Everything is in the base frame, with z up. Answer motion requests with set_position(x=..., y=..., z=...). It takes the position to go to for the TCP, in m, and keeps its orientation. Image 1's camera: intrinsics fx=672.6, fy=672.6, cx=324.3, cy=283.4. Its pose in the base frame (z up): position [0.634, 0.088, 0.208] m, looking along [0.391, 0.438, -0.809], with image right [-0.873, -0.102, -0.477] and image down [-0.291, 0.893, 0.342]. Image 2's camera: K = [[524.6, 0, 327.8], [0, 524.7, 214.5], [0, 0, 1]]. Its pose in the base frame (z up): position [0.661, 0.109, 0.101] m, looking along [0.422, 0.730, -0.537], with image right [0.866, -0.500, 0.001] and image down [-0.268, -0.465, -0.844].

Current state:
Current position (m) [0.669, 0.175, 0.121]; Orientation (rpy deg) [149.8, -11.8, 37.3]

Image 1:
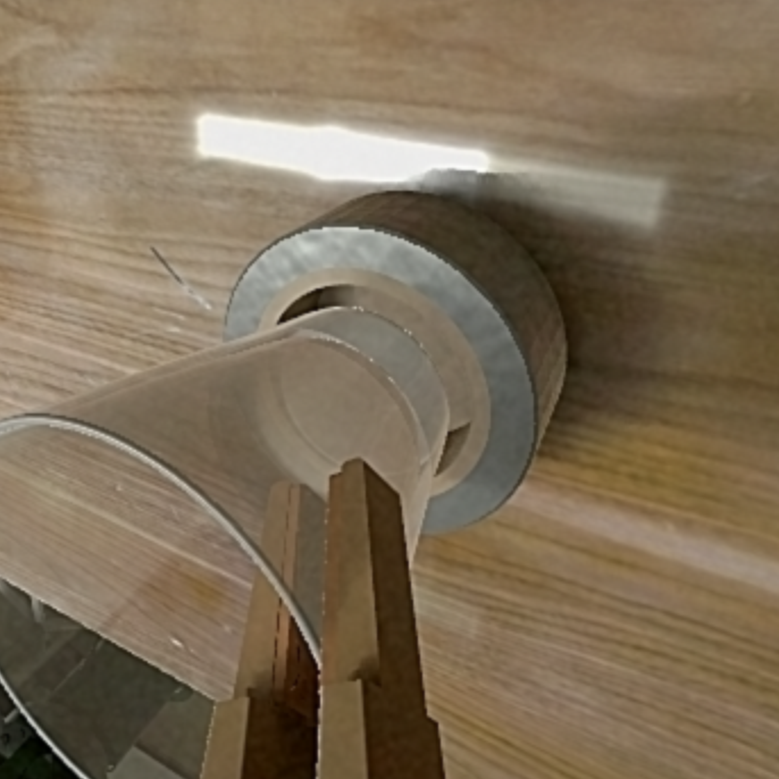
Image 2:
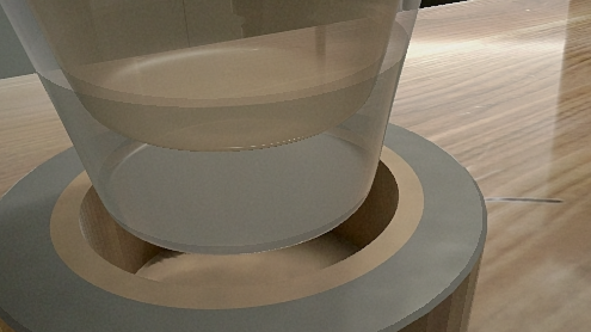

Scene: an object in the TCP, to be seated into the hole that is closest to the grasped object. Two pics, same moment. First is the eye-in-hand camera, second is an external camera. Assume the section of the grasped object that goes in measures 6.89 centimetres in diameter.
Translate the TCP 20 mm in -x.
set_position(x=0.649, y=0.175, z=0.121)
